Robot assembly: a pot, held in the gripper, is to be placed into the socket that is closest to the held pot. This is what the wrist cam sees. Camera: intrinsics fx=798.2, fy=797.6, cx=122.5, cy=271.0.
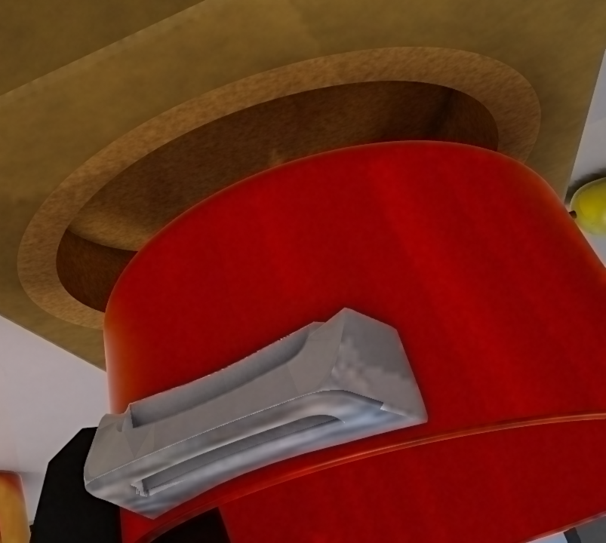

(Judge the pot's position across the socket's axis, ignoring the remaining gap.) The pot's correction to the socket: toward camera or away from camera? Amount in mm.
Away from camera, 0.9 mm.
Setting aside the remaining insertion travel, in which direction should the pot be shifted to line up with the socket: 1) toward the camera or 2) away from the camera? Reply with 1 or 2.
2
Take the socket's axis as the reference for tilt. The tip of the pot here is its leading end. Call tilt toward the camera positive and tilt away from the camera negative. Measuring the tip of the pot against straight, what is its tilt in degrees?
-8°
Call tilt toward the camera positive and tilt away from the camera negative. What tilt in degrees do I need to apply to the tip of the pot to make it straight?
+8°
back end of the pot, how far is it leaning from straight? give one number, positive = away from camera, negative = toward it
-8°
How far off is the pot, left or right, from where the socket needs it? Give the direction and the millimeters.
4.8 mm right
